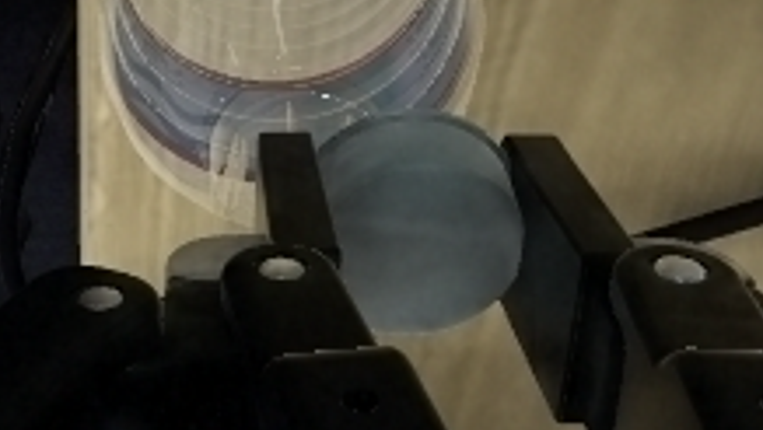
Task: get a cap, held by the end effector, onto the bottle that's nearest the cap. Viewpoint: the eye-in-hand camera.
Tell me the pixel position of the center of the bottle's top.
[303, 203]
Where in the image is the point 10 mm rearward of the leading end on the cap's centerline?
[414, 246]
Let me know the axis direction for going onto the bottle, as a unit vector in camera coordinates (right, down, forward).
[0.07, -0.57, 0.82]
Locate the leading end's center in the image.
[403, 202]
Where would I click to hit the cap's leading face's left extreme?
[293, 219]
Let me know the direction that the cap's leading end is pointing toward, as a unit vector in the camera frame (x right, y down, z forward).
[0.05, -0.56, 0.83]
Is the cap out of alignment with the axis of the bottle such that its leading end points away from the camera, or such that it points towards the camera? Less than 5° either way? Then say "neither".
neither
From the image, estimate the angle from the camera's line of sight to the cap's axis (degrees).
35°
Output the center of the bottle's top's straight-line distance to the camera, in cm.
17.4 cm
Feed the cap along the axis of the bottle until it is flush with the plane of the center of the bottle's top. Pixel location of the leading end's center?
[400, 192]
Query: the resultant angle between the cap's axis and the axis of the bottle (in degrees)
1°
